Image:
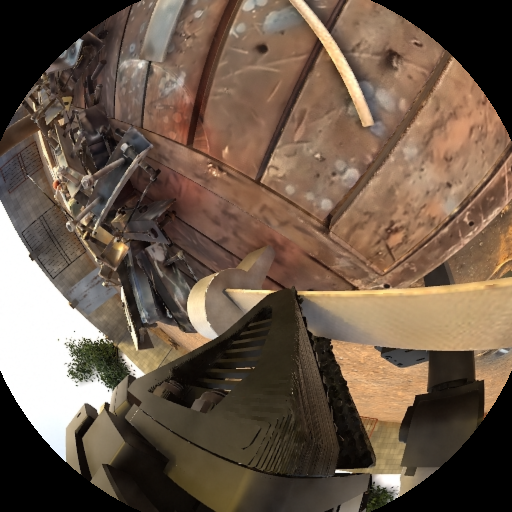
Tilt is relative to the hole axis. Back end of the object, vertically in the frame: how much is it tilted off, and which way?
9°, down

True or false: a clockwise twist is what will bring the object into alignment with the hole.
False

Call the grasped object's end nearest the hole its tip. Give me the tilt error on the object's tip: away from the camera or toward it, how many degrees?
Away from the camera, 7°

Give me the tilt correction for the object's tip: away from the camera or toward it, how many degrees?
Toward the camera, 7°

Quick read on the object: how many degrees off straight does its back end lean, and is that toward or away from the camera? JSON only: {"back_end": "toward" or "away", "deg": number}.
{"back_end": "toward", "deg": 7}
